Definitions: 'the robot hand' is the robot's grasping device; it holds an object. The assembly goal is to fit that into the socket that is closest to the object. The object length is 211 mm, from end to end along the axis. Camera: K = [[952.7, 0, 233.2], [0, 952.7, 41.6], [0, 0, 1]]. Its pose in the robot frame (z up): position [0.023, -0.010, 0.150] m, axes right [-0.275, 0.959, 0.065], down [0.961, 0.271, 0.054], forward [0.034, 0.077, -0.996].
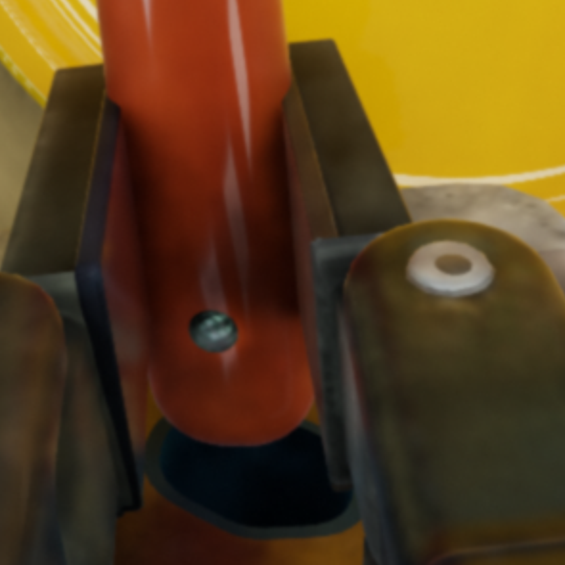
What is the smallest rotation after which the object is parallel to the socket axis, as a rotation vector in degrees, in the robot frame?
[-3, -2, -13]
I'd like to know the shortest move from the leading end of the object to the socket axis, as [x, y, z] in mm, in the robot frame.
[0.3, 1.9, 2.3]
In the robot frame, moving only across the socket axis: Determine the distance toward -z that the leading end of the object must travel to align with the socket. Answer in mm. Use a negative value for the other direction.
-2.3
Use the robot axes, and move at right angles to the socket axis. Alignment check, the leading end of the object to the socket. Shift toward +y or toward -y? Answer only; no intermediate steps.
+y
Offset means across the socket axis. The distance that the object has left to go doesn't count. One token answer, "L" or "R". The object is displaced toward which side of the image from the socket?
L
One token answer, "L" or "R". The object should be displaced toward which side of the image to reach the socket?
R
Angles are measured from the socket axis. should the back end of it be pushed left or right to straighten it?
right
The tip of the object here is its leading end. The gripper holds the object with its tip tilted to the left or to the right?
The tip is tilted to the right.
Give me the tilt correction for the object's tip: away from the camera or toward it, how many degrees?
Toward the camera, 4.0°
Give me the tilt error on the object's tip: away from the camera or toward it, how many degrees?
Away from the camera, 4.0°
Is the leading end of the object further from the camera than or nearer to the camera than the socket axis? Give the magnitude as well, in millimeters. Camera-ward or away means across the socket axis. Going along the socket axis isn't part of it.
Further, 2.0 mm
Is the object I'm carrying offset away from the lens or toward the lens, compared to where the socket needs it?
It's offset away from the lens.
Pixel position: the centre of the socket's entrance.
(257, 465)
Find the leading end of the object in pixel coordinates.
(241, 429)
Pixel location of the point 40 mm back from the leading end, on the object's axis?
(196, 72)
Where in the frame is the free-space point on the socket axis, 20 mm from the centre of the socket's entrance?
(284, 294)
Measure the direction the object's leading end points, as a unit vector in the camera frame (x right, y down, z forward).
[0.10, 0.94, 0.32]
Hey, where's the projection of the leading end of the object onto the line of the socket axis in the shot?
(259, 446)
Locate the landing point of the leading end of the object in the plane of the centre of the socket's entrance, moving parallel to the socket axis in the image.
(238, 447)
